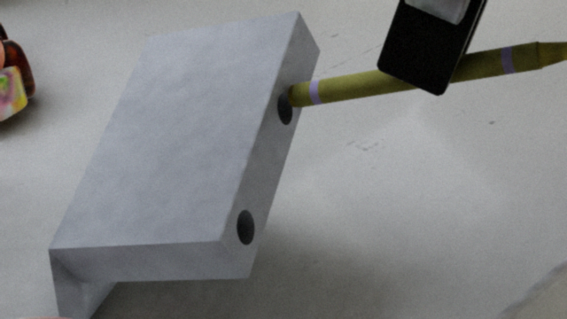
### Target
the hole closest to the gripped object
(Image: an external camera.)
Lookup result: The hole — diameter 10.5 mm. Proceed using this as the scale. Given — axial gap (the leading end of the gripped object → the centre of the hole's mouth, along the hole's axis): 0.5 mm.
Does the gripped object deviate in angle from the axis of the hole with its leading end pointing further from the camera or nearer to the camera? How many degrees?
1.1° further

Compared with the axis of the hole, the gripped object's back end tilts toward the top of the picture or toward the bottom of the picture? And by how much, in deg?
2.0° up

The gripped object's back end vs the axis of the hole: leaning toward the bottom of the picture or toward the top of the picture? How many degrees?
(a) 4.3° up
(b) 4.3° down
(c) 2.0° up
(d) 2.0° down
c

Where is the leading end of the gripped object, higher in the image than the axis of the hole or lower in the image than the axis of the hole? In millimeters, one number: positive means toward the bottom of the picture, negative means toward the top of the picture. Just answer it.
-3.6

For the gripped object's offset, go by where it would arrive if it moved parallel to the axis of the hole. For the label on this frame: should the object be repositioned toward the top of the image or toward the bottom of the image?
Bottom

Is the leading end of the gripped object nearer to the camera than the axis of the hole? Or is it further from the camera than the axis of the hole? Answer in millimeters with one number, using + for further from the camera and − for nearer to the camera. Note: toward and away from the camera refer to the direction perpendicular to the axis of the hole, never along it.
+5.4

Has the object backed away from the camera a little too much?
Yes

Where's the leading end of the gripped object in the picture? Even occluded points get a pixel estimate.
(292, 96)

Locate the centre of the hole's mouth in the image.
(285, 108)

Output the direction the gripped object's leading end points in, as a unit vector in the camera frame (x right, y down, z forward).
[-0.87, 0.11, 0.48]

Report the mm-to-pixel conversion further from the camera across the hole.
1.4

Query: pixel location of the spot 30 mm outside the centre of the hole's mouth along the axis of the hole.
(371, 98)

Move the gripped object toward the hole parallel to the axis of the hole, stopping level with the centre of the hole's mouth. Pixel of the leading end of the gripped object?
(291, 96)

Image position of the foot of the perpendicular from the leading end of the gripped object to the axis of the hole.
(286, 108)

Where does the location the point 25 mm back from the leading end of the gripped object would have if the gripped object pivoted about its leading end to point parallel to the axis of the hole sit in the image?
(363, 87)
